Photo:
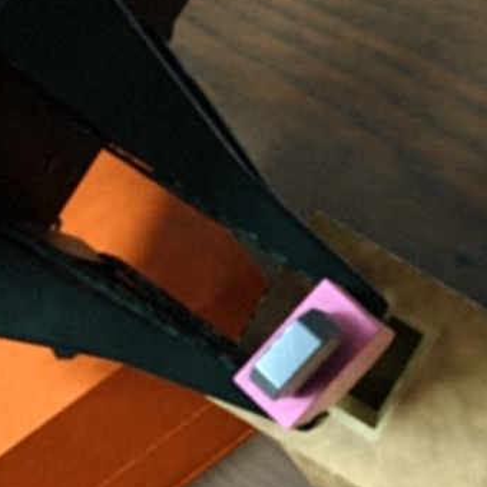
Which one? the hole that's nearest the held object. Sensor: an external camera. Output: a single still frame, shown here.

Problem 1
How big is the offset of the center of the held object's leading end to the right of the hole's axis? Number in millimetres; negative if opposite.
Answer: -6.2
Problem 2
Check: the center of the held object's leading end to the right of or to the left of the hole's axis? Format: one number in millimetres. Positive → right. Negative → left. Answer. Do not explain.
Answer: -6.2
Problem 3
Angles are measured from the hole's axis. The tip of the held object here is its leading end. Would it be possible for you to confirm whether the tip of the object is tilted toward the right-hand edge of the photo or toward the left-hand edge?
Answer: It is tilted toward the right-hand edge.
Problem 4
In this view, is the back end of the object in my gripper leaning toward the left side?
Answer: Yes
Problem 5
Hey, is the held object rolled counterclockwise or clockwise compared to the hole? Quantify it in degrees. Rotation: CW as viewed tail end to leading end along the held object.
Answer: clockwise, 12°
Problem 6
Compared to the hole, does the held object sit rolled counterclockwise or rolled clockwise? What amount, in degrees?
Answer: clockwise, 12°
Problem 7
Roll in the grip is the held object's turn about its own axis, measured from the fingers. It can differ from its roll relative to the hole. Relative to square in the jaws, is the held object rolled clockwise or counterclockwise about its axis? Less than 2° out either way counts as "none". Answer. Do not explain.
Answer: clockwise
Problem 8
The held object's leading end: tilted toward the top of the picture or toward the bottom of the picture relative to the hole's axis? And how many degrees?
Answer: down, 6°
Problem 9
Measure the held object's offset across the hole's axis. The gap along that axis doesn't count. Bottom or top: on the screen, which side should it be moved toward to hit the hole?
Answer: bottom
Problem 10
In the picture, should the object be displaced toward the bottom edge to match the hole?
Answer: Yes
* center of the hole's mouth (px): (375, 368)
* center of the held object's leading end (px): (341, 355)
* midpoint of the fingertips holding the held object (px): (353, 369)
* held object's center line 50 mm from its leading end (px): (298, 354)
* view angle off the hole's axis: 7°
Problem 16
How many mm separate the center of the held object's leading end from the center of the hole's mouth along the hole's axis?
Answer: Hard to tell when looking along the axis: about 4 to 24 mm. A look from the side would settle it.
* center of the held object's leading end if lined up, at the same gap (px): (374, 373)
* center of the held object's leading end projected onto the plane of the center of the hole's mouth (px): (343, 350)
